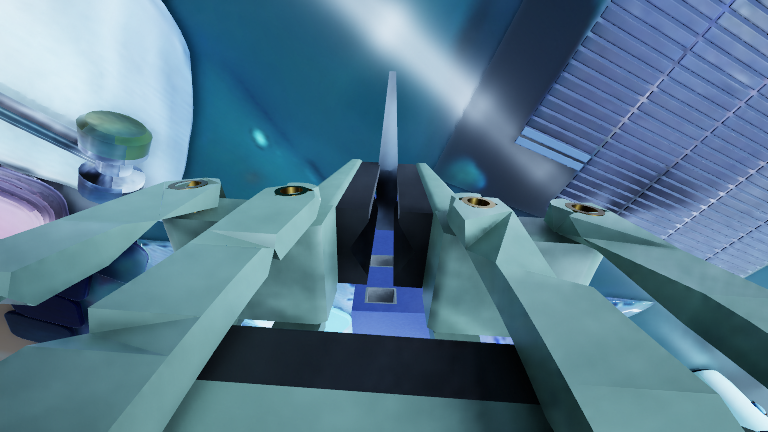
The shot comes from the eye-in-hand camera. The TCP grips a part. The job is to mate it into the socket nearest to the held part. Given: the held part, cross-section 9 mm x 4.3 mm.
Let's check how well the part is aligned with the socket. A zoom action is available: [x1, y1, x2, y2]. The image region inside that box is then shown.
[310, 110, 490, 290]
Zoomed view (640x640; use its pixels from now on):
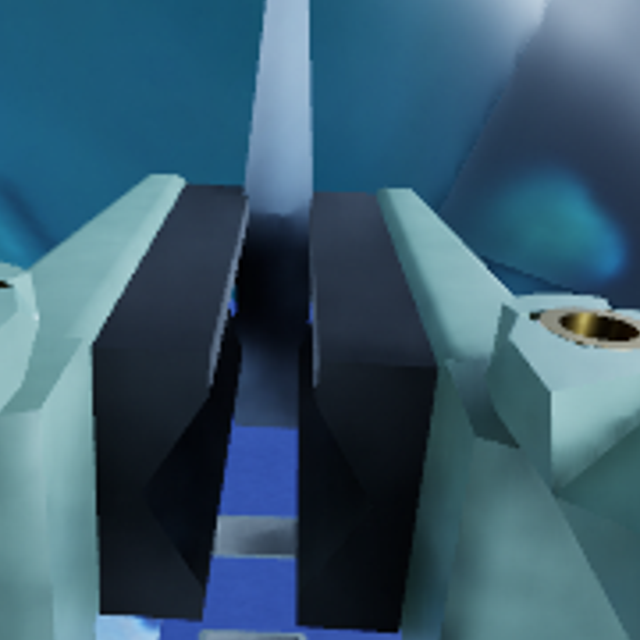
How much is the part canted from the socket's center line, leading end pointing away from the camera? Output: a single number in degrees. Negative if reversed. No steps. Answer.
-7.7
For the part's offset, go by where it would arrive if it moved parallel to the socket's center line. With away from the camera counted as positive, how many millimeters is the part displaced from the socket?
-2.2 mm
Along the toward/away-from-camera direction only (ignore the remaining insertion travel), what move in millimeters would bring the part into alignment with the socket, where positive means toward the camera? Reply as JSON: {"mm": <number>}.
{"mm": -2.2}
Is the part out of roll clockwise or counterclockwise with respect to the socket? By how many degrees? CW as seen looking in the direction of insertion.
1.8° clockwise
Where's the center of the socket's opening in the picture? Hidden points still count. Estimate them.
(255, 536)
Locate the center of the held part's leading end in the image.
(267, 420)
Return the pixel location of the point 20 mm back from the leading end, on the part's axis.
(274, 272)
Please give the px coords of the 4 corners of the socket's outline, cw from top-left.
(215, 517), (296, 520), (297, 556), (212, 553)
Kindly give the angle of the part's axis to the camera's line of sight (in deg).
60.7
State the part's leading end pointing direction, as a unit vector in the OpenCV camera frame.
[-0.04, 0.90, 0.44]
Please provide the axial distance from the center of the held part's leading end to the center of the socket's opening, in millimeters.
22.8
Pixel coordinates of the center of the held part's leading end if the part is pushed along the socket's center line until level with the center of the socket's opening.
(260, 547)
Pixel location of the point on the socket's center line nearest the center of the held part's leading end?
(262, 410)
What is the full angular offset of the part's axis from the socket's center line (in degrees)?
7.7
